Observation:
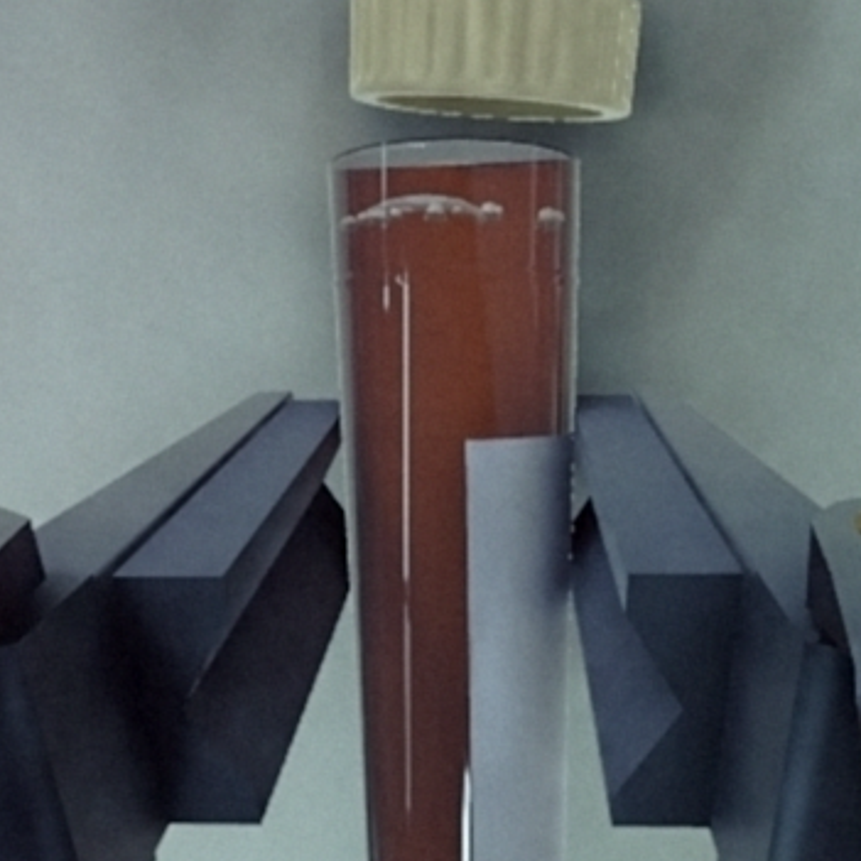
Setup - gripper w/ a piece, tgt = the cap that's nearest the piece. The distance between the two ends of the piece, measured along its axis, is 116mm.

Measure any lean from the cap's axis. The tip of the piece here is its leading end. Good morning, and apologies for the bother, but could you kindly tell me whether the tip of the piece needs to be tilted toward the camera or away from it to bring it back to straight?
Toward
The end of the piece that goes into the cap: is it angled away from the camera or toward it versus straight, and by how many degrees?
Away from the camera, 10.1°
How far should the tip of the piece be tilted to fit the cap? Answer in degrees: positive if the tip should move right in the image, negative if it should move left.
+4.0°
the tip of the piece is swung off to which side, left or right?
left
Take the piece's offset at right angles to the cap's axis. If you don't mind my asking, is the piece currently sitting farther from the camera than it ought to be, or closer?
closer
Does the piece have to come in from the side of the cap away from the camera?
No
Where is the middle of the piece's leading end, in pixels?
(453, 167)
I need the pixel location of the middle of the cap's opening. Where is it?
(489, 107)
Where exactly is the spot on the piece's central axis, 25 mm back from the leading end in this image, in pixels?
(457, 400)
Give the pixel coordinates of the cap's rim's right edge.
(603, 114)
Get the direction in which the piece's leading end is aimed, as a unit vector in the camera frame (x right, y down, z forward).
[-0.01, -0.96, -0.27]
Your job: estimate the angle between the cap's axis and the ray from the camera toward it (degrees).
85.5
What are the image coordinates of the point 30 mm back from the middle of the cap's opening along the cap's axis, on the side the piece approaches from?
(474, 355)
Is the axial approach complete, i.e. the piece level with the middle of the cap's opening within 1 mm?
no
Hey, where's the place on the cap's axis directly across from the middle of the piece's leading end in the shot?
(485, 172)
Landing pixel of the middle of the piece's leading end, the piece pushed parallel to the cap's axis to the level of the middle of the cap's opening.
(457, 90)
